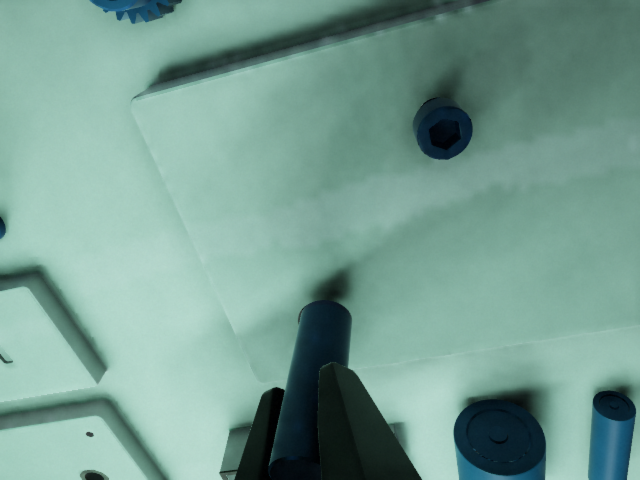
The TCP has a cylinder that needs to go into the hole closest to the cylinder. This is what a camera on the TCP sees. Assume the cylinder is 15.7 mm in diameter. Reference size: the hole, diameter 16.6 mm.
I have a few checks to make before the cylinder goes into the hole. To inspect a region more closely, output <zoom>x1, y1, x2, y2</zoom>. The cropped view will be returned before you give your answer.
<zoom>120, 130, 470, 480</zoom>
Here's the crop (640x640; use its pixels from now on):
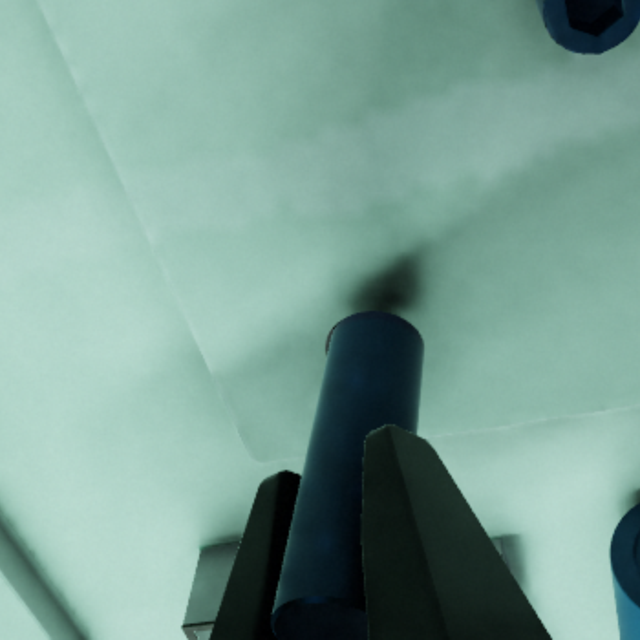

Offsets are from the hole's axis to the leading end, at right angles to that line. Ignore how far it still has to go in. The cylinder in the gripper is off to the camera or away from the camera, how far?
To the camera, 7.5 mm.

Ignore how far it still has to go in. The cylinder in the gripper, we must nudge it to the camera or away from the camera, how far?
Away from the camera, 7.5 mm.

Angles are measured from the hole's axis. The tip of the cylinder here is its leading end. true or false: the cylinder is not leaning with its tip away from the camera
true

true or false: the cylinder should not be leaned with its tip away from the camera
false

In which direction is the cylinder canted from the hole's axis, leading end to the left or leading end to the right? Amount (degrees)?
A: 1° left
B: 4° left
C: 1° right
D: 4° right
D

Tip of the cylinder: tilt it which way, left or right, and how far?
4° to the left

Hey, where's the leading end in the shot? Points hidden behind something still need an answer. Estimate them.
(377, 343)

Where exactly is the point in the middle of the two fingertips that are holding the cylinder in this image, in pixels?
(344, 461)

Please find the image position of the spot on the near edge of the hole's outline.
(374, 312)

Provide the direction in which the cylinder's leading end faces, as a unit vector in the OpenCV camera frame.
[0.12, -0.58, 0.81]

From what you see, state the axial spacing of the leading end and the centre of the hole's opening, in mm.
7.2

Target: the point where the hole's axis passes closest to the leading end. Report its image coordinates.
(371, 377)

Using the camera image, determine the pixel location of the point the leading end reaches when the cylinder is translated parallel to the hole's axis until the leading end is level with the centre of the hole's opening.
(378, 316)
